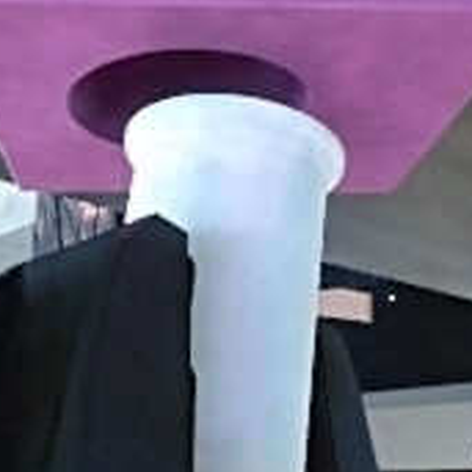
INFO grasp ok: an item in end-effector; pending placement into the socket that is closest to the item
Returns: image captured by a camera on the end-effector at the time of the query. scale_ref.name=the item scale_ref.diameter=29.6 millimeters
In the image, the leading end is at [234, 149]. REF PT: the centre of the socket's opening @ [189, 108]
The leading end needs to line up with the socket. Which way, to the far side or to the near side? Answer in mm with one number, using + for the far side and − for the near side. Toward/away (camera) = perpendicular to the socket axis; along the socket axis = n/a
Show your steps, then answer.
Leading end at [234, 149], socket at [189, 108]
Gap along the axis ≈ 5.9 mm
Pushed straight in, it lands at [233, 110]
Its miss has a component of 2.7 px to the far side
Scale that way ≈ 3.08 px/mm
Offset = 2.7 / 3.08 = 0.9 mm
Answer: -0.9

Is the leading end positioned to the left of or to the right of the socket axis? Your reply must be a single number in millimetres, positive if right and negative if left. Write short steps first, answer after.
Leading end at [234, 149], socket at [189, 108]
Gap along the axis ≈ 5.9 mm
Pushed straight in, it lands at [233, 110]
Its miss has a component of 43.5 px right
Scale that way ≈ 7.27 px/mm
Offset = 43.5 / 7.27 = 6.0 mm
Answer: 6.0

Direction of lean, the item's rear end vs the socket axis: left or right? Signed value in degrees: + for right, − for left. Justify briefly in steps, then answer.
Leading end at [234, 149]
30 mm back along its center line: [205, 370]
If it were straight, that would be at [241, 375]
The difference has a component of 36.6 px left
At about 8.22 px/mm, that's 36.6 / 8.22 = 4.5 mm
Its rear end leans asin(4.5 / 30) = 9° that way, so its leading end points right
Answer: -9

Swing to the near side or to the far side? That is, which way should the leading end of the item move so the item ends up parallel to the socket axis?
near side
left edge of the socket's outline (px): [68, 111]
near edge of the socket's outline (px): [184, 49]
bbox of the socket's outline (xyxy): [67, 49, 309, 153]
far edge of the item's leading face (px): [231, 193]
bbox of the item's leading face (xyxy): [126, 92, 344, 195]
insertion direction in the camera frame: [-0.02, -0.94, 0.34]
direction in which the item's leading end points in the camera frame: [0.12, -0.90, 0.41]
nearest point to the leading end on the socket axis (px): [190, 148]
